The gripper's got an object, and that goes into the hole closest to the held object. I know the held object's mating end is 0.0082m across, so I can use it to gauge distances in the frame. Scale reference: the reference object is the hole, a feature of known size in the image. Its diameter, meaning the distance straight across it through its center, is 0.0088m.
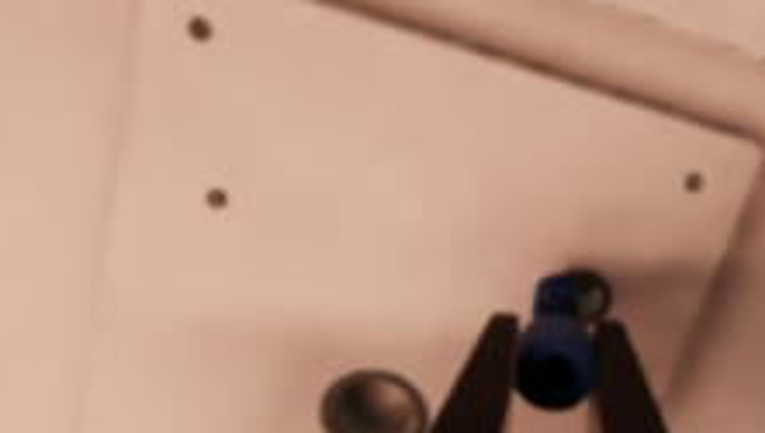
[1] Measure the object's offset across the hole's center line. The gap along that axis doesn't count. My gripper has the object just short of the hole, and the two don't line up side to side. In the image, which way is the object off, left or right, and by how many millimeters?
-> Left, 5 mm
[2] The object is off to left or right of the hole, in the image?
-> Left
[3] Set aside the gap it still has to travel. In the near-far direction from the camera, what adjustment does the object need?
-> Move it farther from the camera.
